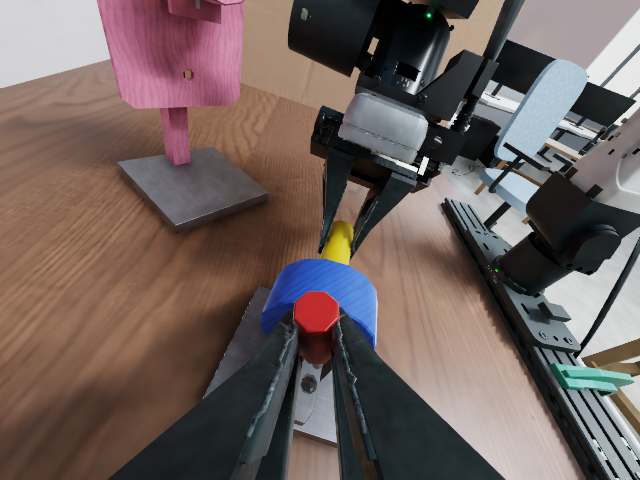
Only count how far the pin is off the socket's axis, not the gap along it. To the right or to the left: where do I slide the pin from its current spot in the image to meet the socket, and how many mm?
To the left, 1.7 mm
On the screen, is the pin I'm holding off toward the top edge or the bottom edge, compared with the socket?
top
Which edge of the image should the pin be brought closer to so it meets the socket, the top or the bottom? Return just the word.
bottom
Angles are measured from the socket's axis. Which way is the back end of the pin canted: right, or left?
It's canted left.
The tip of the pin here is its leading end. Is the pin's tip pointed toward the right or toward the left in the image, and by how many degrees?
Toward the right, 17°
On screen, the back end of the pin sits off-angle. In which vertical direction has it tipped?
Down
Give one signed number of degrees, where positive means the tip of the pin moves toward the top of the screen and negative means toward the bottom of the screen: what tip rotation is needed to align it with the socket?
-2
